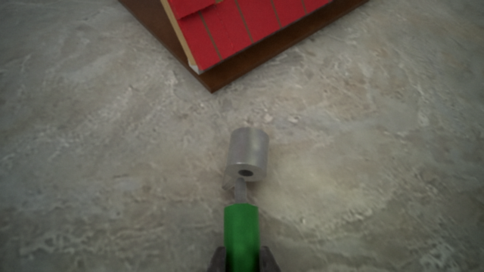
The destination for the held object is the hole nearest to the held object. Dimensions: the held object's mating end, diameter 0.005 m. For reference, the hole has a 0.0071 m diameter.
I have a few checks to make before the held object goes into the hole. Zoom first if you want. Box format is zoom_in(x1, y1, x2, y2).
zoom_in(170, 150, 290, 270)
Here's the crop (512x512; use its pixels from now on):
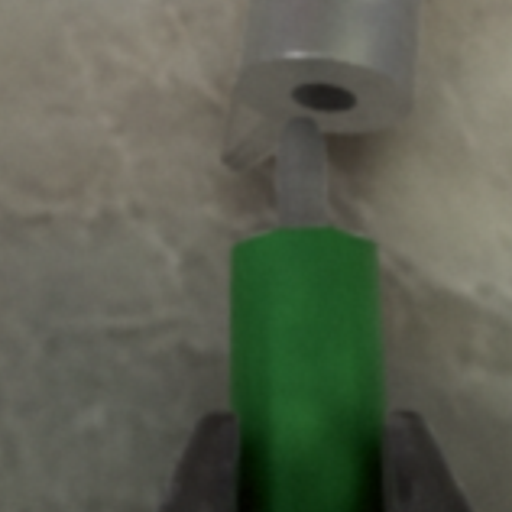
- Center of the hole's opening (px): (323, 98)
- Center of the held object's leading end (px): (300, 120)
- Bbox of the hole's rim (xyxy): [290, 83, 357, 111]
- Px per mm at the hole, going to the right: 9.5
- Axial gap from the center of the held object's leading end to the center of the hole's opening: 2.7 mm
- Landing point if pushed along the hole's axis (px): (303, 97)

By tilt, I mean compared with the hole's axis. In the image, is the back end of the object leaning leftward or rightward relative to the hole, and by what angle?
Rightward, 8°
